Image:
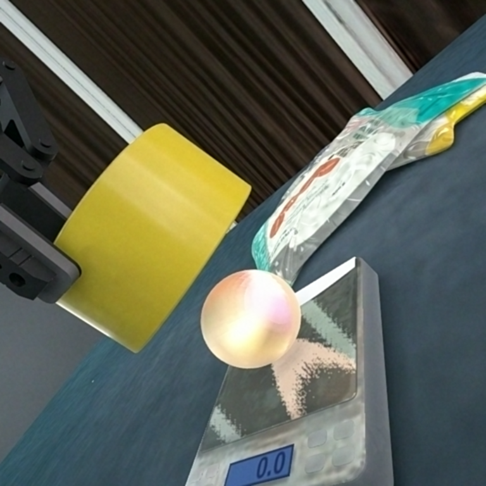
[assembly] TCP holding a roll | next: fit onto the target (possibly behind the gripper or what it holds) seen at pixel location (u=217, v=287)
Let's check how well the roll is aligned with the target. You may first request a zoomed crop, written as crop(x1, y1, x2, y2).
crop(110, 150, 340, 380)
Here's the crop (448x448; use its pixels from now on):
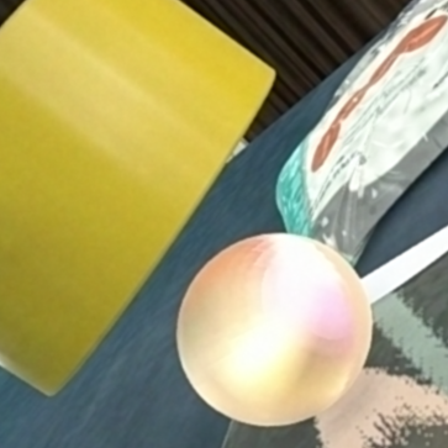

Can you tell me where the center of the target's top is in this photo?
[208, 268]

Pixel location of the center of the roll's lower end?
[164, 227]

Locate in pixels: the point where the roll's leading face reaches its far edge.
[158, 219]

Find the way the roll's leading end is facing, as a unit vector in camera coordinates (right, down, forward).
[0.81, 0.57, 0.13]

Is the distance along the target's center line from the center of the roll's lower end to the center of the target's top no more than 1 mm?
no

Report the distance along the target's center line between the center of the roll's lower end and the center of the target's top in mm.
15 mm

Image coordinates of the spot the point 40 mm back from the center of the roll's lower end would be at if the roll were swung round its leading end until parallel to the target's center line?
[50, 124]

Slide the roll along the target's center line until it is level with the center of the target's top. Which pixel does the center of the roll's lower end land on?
[205, 263]

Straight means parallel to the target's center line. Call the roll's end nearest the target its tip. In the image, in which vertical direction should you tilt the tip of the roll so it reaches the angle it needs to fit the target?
Down

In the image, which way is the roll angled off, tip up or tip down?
Tip up

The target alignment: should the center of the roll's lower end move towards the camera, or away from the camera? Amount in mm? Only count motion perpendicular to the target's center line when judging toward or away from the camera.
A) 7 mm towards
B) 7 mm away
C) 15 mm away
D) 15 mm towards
A

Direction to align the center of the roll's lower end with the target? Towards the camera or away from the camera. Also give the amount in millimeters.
towards, 7 mm

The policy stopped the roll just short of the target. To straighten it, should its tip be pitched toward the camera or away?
Its tip should be pitched away from the camera.

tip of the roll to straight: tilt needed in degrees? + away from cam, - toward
+5°
